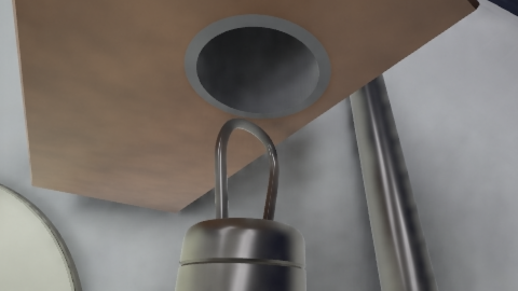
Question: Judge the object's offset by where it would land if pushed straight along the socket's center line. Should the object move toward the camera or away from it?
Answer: toward
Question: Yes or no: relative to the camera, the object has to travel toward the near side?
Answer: Yes
